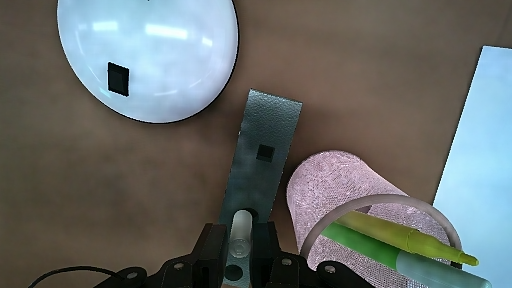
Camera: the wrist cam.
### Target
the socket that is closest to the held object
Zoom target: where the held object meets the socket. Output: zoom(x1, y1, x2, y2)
zoom(180, 180, 280, 280)
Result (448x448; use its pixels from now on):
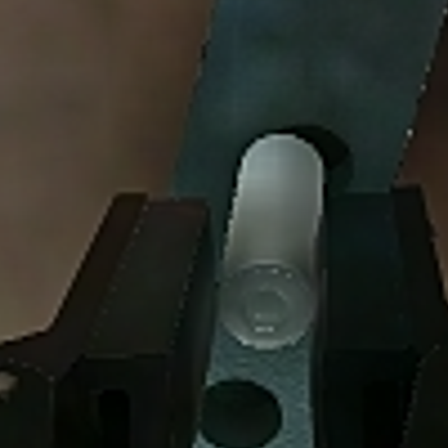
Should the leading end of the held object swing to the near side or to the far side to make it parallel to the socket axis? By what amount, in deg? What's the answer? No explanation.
1° to the near side
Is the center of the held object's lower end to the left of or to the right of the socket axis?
left
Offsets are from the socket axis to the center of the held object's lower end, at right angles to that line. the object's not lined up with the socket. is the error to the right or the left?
to the left
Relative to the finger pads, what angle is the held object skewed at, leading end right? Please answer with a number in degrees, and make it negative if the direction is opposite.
2
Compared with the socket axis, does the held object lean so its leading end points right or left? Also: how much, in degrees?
1° left
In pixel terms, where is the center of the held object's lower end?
(282, 170)
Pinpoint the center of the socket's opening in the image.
(305, 167)
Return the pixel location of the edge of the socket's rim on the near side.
(311, 124)
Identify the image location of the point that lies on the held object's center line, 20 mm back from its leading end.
(274, 234)
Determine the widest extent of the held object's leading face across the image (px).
83
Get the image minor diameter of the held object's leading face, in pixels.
74
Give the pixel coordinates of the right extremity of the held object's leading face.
(323, 175)
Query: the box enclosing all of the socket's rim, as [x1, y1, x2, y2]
[258, 124, 352, 208]
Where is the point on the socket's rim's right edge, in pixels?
(353, 172)
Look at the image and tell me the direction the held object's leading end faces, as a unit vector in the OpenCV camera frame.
[0.01, -0.22, 0.97]
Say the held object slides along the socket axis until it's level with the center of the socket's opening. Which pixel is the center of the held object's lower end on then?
(283, 163)
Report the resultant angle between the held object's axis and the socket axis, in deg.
1
